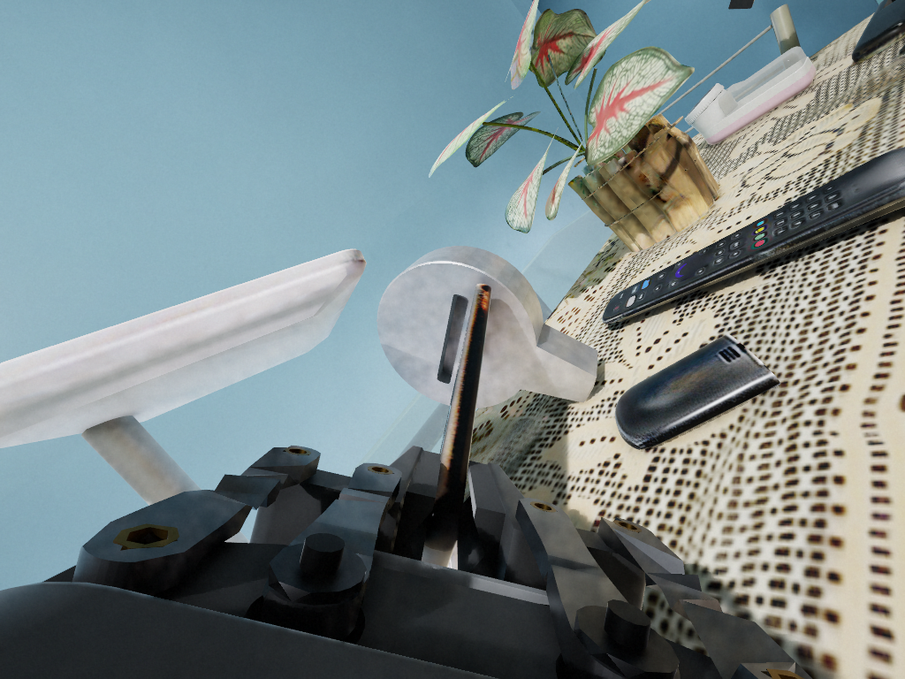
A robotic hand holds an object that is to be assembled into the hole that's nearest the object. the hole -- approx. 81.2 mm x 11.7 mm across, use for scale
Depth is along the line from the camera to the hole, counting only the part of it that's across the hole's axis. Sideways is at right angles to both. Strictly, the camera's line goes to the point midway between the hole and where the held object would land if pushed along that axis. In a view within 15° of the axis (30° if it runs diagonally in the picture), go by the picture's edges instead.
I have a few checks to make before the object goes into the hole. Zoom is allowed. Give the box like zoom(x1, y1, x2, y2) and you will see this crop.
zoom(170, 210, 590, 630)
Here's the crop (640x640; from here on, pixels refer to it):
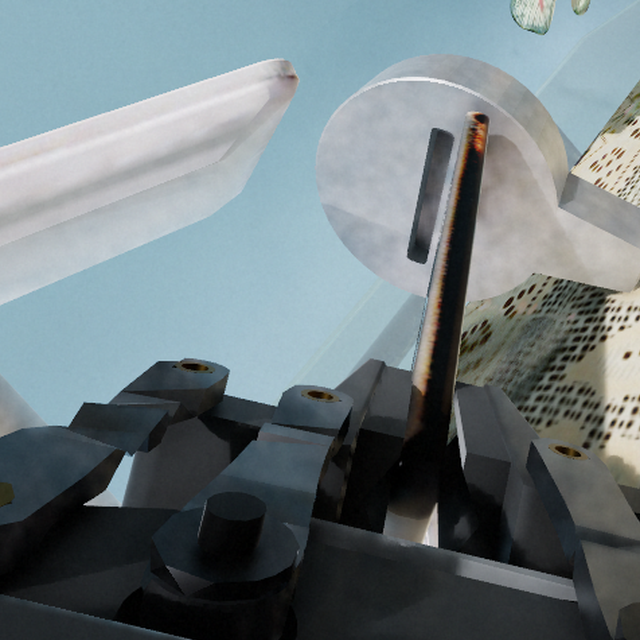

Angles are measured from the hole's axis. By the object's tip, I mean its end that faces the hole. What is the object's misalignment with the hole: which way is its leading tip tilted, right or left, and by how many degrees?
Left, 12 degrees

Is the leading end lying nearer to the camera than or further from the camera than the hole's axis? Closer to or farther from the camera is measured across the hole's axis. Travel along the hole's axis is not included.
Nearer

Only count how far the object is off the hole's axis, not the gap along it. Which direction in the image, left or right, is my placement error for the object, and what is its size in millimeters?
Right, 8 mm

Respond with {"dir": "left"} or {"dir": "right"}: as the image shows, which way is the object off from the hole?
{"dir": "right"}

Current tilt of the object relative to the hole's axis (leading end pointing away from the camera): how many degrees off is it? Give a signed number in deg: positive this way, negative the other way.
0

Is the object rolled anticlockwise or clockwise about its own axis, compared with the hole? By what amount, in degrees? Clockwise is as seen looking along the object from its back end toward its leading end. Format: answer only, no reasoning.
0°

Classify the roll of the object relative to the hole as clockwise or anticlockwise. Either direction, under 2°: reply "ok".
ok
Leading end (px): [462, 178]
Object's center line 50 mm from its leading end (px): [449, 249]
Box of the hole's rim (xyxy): [407, 128, 453, 264]
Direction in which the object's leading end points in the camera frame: [0.15, -0.59, 0.79]
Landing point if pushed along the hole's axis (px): [465, 173]
